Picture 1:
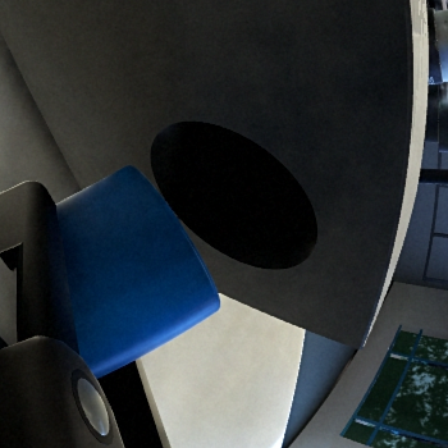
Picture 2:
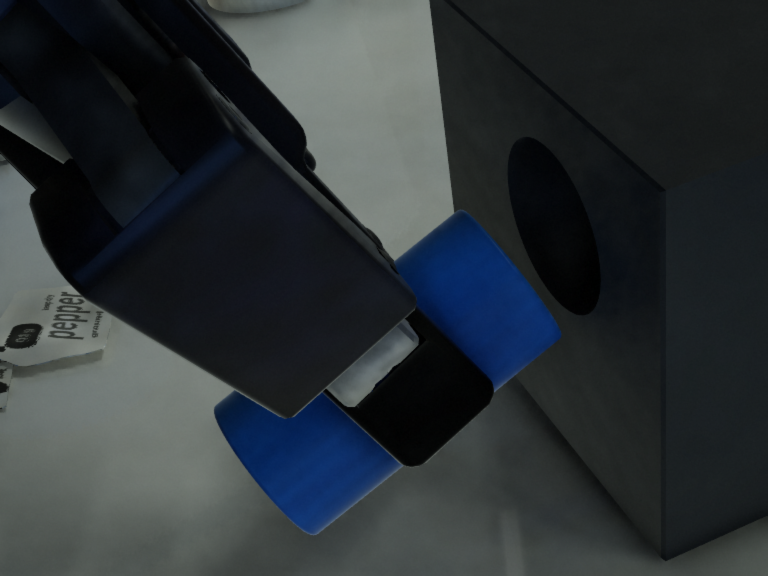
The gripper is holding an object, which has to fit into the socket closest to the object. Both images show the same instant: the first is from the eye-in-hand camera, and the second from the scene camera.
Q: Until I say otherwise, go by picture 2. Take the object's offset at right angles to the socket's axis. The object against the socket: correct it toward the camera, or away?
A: toward the camera
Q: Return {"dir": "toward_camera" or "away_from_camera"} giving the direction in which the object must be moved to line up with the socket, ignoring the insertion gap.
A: {"dir": "toward_camera"}
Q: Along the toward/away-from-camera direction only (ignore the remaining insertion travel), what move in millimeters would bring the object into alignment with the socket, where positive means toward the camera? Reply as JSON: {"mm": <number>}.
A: {"mm": 2}
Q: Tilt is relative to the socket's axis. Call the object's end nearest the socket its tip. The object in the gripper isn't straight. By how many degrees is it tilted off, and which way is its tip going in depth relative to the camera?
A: 14.1°, tip toward the camera
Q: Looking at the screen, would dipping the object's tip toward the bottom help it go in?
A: Yes
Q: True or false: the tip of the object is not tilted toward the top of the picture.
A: False
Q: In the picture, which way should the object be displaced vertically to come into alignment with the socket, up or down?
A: Up
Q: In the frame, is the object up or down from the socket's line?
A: It's down from the line in the frame.
